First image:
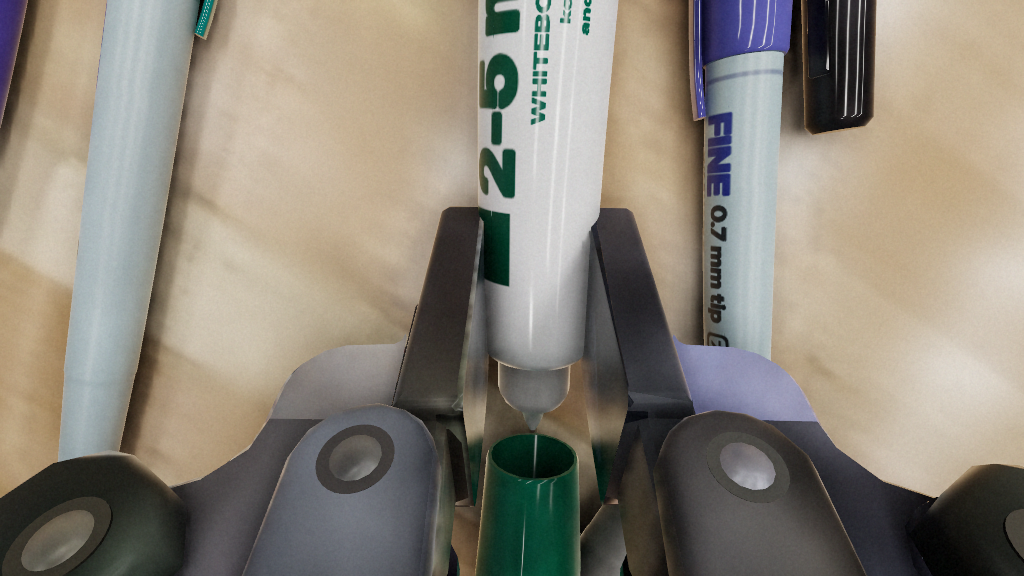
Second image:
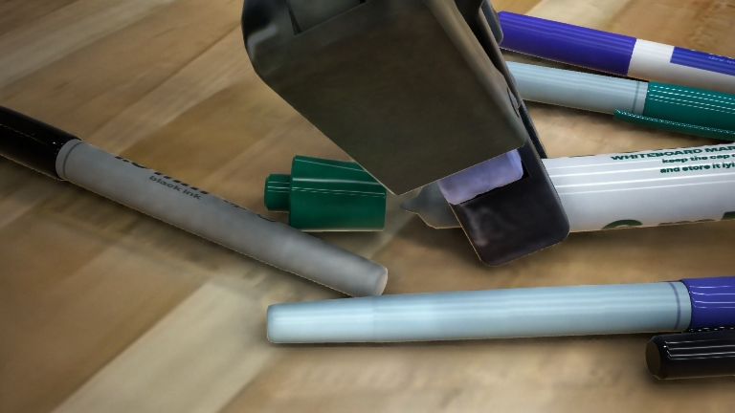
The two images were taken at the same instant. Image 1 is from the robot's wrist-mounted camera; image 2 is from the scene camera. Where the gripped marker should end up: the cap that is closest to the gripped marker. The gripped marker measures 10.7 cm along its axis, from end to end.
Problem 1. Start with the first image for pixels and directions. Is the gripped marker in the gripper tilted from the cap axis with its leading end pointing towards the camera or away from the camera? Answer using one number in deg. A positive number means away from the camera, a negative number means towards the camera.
8
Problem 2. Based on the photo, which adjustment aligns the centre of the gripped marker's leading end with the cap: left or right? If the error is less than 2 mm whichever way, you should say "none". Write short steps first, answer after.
Leading end at [532, 428], cap at [532, 454]
Gap along the axis ≈ 3.7 mm
Pushed straight in, it lands at [531, 447]
Its miss has a component of 1.8 px left
Scale that way ≈ 5.84 px/mm
Offset = 1.8 / 5.84 = 0.3 mm
Answer: none
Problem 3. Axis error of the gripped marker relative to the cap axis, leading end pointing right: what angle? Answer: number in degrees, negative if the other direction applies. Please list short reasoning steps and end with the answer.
Leading end at [532, 428]
50 mm back along its center line: [546, 121]
If it were straight, that would be at [548, 125]
The difference has a component of 1.7 px left
At about 6.89 px/mm, that's 1.7 / 6.89 = 0.2 mm
Its tail end leans asin(0.2 / 50) = 0° that way
Answer: 0
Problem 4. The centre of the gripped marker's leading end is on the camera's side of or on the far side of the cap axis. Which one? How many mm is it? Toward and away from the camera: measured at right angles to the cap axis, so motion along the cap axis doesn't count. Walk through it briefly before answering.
The first image: leading end at [532, 428], cap at [532, 454]
The second image: leading end at [400, 206], cap at [385, 198]
Let g be the gap along the axis, d the offset away from the first image's camera, and s the offset to the right in the first image
s ≈ -0.3 mm
In the first image it looks 4.3 mm out along the axis: 0.86 g + 0.5 d = 4.3
In the second image it looks 1.7 mm across the axis (down is positive): 0.84 d + 0.54 s = 1.7
Solving: g = 3.7 mm, d = 2.2 mm
Answer: Far side, 2.2 mm
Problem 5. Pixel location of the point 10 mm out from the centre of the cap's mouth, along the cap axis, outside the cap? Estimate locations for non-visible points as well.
[535, 399]
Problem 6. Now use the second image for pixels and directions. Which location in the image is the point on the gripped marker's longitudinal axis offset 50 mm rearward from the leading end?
[612, 190]
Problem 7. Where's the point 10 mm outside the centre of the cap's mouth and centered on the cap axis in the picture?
[427, 200]
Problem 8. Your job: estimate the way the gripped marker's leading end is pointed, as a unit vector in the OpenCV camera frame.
[-0.99, 0.08, 0.08]
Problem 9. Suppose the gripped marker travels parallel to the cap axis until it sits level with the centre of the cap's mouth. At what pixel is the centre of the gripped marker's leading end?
[384, 205]
